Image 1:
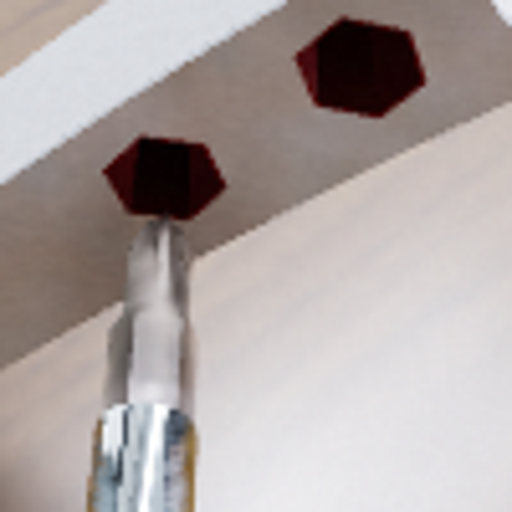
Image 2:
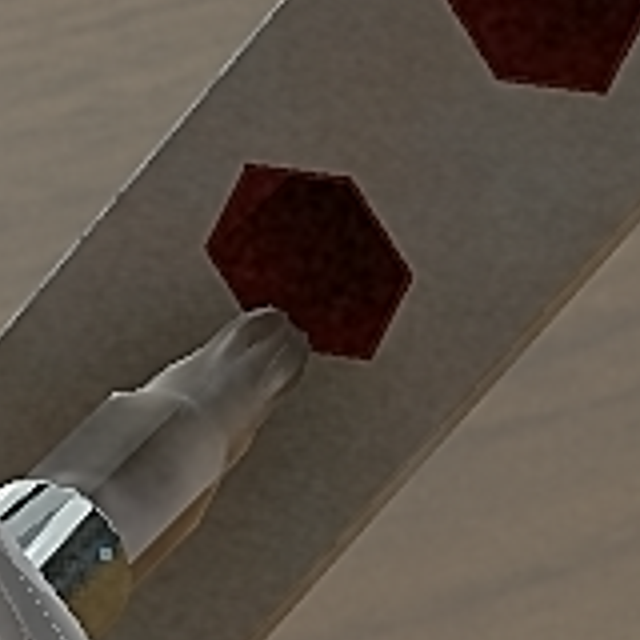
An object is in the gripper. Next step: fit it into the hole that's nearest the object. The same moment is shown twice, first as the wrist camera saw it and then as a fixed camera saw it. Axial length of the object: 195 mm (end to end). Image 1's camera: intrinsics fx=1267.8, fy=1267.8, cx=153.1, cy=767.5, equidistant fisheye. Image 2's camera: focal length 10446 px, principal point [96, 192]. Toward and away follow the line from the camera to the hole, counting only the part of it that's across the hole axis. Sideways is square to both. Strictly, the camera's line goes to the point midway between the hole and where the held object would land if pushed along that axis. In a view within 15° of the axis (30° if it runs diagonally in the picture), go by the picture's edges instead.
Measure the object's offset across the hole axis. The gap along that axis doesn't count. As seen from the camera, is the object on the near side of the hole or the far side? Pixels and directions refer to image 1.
far
